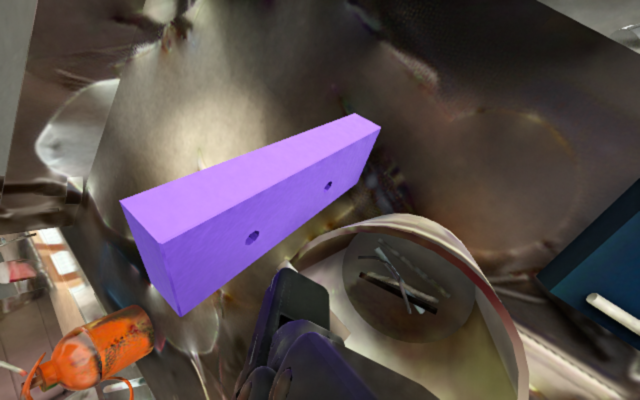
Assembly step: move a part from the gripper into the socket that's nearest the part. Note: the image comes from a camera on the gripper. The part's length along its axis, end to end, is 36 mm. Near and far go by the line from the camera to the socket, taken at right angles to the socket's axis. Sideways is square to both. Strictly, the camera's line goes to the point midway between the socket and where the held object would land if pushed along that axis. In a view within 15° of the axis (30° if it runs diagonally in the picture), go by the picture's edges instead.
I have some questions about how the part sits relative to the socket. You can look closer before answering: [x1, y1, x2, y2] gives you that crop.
[220, 200, 320, 300]
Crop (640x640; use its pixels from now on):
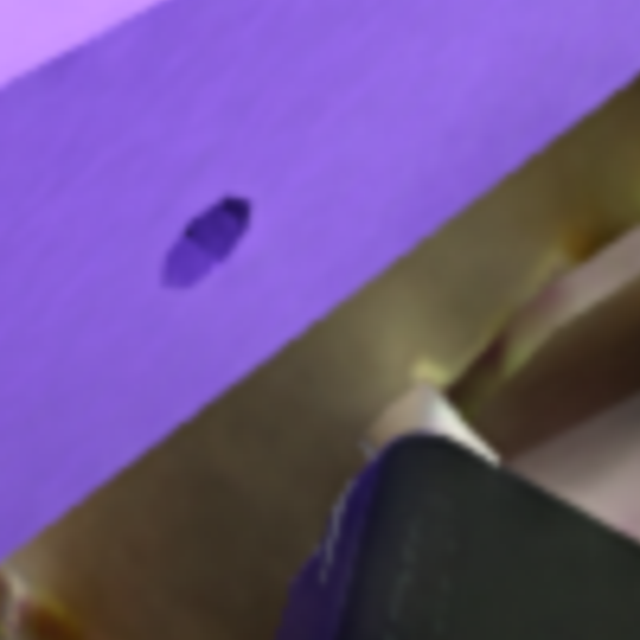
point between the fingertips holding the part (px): (504, 571)
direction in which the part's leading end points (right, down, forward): [-0.69, -0.67, 0.29]
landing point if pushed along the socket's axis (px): (212, 254)
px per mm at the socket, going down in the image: 15.8
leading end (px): (395, 414)
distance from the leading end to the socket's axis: 1.8 mm
